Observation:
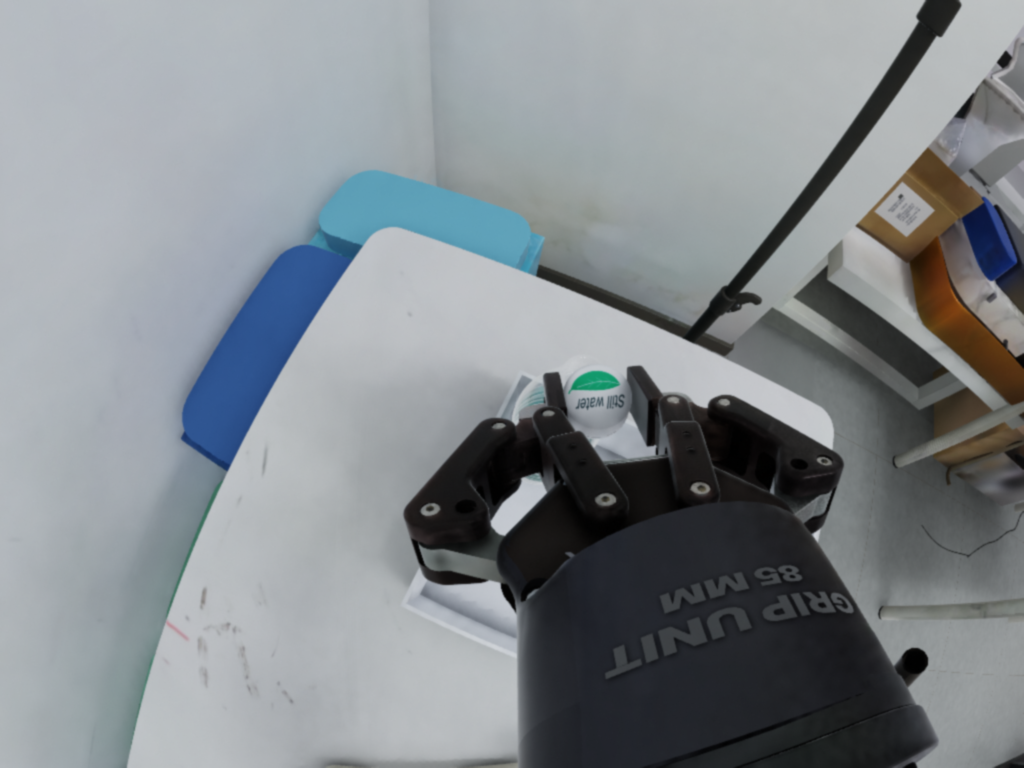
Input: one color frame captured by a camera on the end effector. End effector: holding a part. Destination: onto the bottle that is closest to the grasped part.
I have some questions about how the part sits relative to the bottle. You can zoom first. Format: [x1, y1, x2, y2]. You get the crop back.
[540, 320, 750, 530]
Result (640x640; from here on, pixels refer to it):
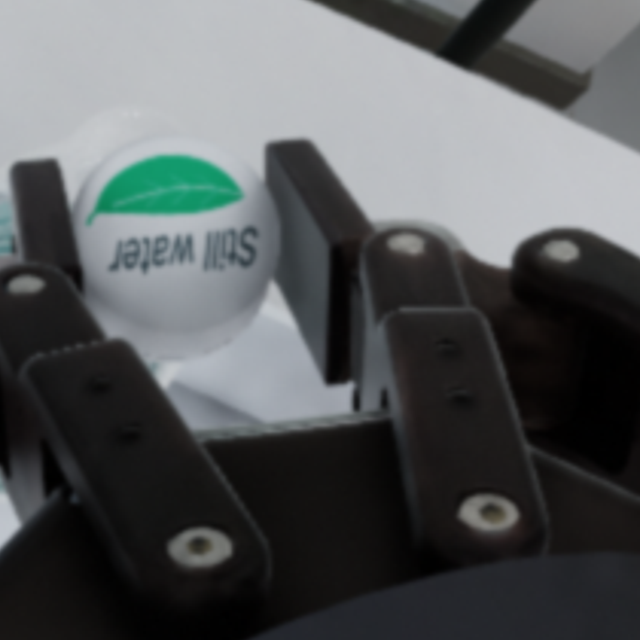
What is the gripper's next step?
Swing the part's top 9.5° right, pivoting on its bottom. Move the part 1.5 mm left and 18.4 mm up in the image. Then push it straight on.
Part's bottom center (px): [166, 263]
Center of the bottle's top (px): [138, 173]
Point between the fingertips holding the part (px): [164, 211]
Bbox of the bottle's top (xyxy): [64, 104, 211, 245]
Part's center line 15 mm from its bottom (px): [176, 230]
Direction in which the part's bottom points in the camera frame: [0.08, 0.37, 0.93]
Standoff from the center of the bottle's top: 8.2 mm
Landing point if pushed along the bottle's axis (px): [153, 278]
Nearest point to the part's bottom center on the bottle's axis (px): [150, 154]
